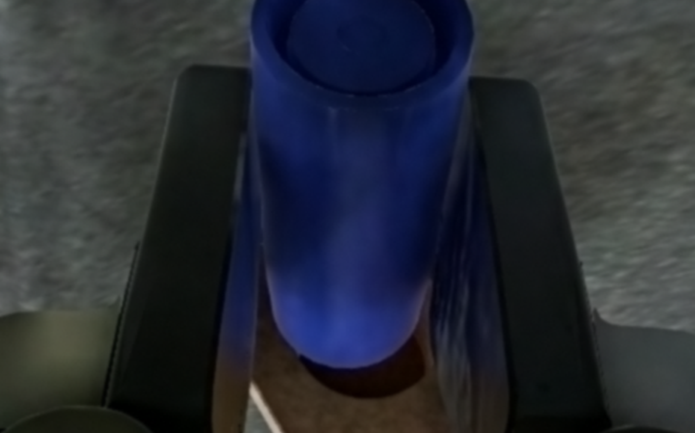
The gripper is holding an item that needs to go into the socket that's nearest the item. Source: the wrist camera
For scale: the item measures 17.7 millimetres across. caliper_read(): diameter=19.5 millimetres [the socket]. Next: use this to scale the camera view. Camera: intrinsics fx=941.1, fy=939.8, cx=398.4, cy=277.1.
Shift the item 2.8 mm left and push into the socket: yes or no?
No. That move goes the wrong way. Tilt the item's back end 10° to the near side, pivoting on its leading end. Move the item 2.8 mm right. Then push it straight in.
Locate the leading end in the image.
[346, 302]
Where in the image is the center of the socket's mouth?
[368, 321]
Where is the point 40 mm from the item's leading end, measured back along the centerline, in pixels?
[360, 75]
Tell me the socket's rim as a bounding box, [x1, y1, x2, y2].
[289, 248, 445, 398]
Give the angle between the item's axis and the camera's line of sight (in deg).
26°
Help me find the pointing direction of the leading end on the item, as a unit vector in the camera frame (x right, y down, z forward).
[-0.08, 0.47, 0.88]
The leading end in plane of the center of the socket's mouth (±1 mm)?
no
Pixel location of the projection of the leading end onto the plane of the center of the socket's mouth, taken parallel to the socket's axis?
[345, 321]
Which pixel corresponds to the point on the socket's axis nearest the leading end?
[370, 302]
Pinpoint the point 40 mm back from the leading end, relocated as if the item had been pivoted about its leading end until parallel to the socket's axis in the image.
[354, 152]
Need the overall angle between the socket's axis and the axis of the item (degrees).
10°
